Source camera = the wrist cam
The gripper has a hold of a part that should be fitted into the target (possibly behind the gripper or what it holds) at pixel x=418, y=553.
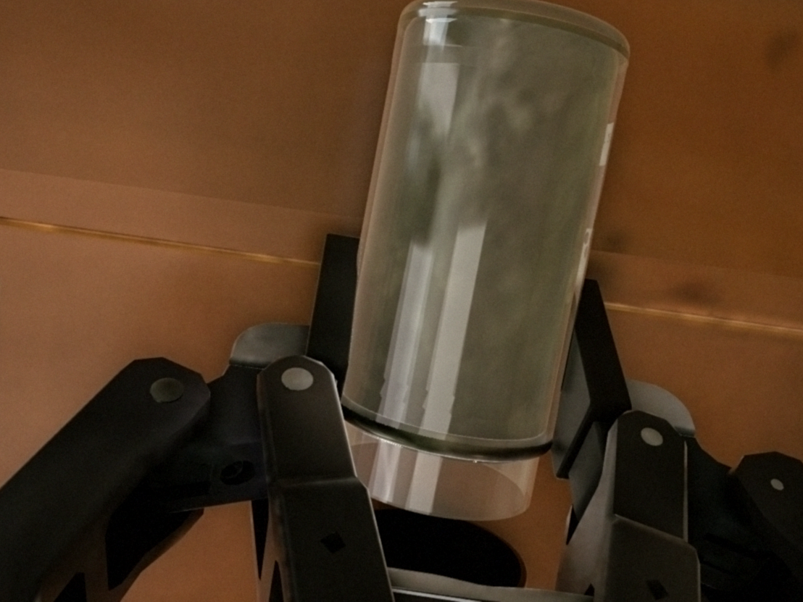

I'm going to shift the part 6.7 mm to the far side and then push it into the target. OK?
Not yet. Tilt the part's back end 4° left and 3° to the near side, pivoting on its leading end. Then make that move, and guide it straight in.
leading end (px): [428, 476]
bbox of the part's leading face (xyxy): [328, 440, 530, 520]
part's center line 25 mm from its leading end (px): [452, 351]
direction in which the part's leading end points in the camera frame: [-0.18, 0.98, 0.06]
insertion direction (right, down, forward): [-0.10, 0.99, 0.11]
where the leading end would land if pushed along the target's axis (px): [418, 570]
